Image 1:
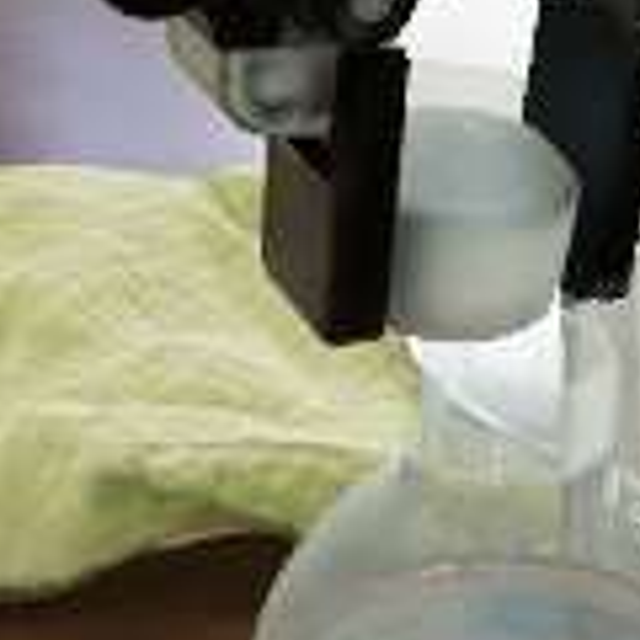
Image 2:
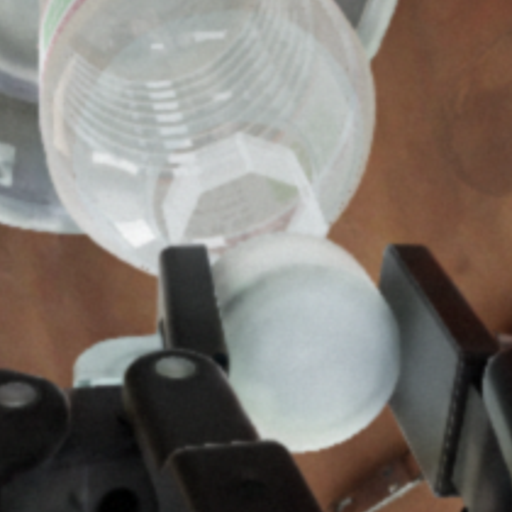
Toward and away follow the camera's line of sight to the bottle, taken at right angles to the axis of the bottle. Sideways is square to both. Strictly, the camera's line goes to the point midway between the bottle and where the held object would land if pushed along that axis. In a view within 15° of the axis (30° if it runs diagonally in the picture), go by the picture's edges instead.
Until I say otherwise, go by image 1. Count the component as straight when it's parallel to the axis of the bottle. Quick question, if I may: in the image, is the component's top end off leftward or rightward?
It is off 7° rightward.
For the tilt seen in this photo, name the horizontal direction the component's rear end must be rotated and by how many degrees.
Left, 7°
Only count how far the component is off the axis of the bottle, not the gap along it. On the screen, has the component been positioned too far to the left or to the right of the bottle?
It has been positioned too far to the left.
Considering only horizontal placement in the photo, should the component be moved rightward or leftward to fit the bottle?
It should be moved rightward.
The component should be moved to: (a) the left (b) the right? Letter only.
b
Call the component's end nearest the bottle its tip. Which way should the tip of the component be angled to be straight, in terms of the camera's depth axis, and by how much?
Toward the camera, 8°
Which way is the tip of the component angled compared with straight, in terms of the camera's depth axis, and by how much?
Away from the camera, 8°
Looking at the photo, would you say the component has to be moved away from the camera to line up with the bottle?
No
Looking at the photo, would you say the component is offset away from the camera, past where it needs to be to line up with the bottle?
Yes
